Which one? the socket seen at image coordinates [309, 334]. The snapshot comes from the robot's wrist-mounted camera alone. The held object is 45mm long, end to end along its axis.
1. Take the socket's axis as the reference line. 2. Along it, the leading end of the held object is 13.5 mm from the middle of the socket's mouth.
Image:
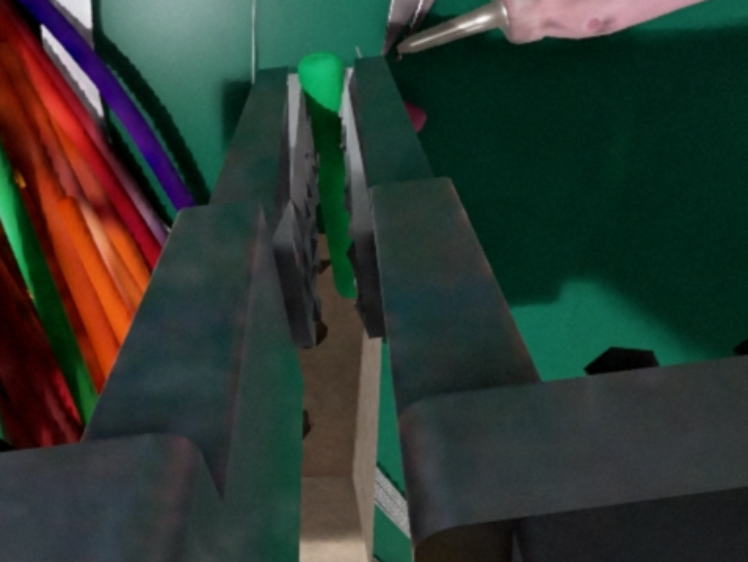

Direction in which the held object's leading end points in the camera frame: [0.08, 0.83, 0.55]
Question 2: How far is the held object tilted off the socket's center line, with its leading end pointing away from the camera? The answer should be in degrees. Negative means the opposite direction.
1.2
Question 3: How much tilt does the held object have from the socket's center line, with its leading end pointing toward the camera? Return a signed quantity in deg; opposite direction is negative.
-1.2
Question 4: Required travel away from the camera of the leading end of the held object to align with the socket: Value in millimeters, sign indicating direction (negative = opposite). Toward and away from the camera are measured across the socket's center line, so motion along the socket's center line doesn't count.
4.7
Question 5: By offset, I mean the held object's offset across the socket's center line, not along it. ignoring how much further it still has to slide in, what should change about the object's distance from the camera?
make it farther
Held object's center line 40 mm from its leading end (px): (323, 88)
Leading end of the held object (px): (354, 290)
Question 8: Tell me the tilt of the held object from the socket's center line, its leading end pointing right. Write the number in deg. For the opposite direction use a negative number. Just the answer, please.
0.8
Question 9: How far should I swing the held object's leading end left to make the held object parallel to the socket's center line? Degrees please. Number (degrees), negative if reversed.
0.8
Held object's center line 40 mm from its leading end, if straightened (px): (326, 85)
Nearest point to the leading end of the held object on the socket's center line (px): (299, 282)
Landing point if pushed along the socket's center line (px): (361, 342)
